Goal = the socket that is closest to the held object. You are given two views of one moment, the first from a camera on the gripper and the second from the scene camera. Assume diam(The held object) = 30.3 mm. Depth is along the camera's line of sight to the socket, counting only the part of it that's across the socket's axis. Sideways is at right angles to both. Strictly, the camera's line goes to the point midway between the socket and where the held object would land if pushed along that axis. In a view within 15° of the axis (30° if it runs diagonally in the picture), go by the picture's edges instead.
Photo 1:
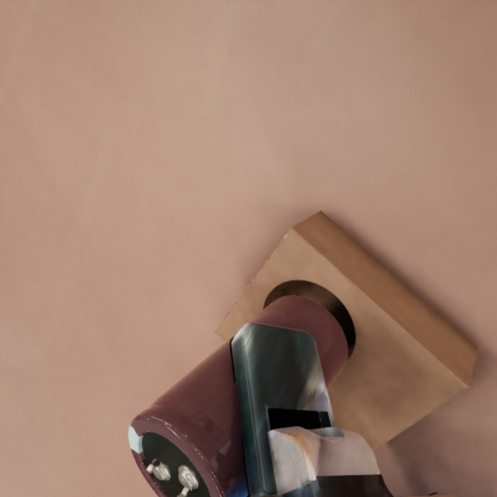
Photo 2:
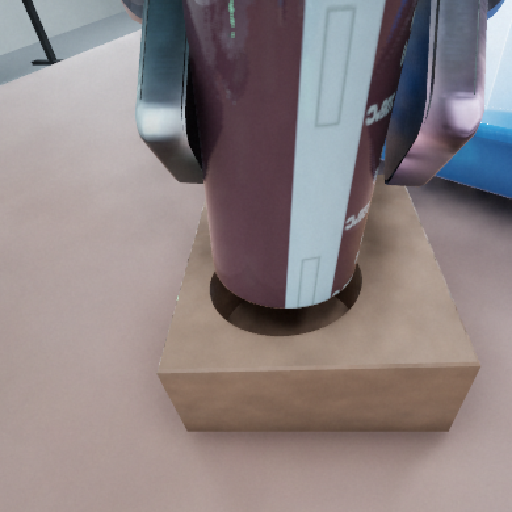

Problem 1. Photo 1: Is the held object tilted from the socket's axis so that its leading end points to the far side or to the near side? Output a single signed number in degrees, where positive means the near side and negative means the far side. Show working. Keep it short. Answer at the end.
If it were straight, the held object would be seen about 39° from end-on
It's seen about 45° from end-on
Its back end leans 45 - 39 = 6° to the far side, so its leading end points to the near side
Final answer: 6
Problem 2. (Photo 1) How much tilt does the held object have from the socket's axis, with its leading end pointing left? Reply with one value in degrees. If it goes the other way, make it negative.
-1
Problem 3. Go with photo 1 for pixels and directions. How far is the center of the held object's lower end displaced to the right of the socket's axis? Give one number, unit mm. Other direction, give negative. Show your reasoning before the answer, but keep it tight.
Leading end at [305, 336], socket at [306, 327]
Gap along the axis ≈ 3.6 mm
Pushed straight in, it lands at [310, 331]
Its miss has a component of 5.4 px right
Scale that way ≈ 3.11 px/mm
Offset = 5.4 / 3.11 = 1.7 mm
Final answer: 1.7
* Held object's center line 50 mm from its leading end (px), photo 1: [203, 443]
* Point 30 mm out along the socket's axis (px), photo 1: [260, 375]
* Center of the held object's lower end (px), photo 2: [283, 260]
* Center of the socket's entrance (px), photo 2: [283, 278]
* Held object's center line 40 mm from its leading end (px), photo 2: [295, 38]
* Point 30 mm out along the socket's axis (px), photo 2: [271, 141]
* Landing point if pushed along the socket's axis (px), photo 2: [284, 273]
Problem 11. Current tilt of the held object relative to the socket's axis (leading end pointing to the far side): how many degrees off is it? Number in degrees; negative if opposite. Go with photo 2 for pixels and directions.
1
